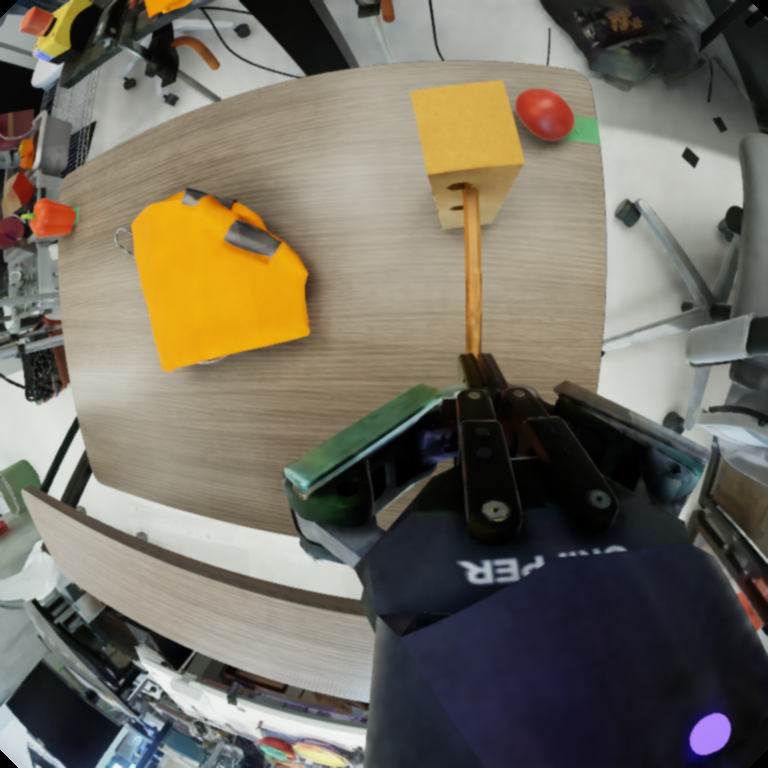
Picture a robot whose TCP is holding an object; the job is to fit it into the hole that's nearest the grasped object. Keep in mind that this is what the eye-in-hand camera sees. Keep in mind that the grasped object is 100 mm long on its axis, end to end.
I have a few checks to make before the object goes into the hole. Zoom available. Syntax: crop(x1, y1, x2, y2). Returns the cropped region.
crop(430, 170, 530, 270)
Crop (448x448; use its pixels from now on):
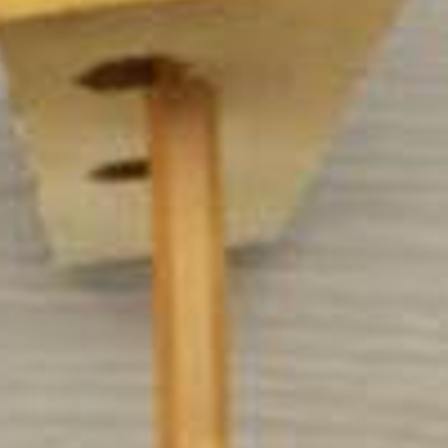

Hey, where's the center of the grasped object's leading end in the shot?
(180, 82)

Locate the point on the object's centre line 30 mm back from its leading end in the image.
(193, 368)

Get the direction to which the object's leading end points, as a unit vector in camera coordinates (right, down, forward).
[-0.04, -0.96, -0.28]

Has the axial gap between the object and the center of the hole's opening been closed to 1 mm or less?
Yes

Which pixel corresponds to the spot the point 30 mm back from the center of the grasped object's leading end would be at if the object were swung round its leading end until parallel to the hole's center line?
(230, 365)

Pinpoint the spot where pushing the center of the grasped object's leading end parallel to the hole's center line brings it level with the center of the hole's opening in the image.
(179, 78)

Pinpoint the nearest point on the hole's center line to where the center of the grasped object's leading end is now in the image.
(133, 78)

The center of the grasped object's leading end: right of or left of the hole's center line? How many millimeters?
Right, 4.6 mm

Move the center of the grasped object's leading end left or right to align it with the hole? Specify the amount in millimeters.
Left, 4.6 mm

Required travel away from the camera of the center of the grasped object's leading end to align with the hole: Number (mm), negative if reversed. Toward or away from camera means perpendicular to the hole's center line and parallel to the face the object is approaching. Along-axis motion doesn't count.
-4.3

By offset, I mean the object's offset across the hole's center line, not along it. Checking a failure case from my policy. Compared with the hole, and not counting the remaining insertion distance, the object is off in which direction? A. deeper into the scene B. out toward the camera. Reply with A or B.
A

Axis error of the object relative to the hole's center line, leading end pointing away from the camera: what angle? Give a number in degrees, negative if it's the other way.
-0.7

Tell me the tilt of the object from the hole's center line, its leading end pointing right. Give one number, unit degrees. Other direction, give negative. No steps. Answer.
7.2
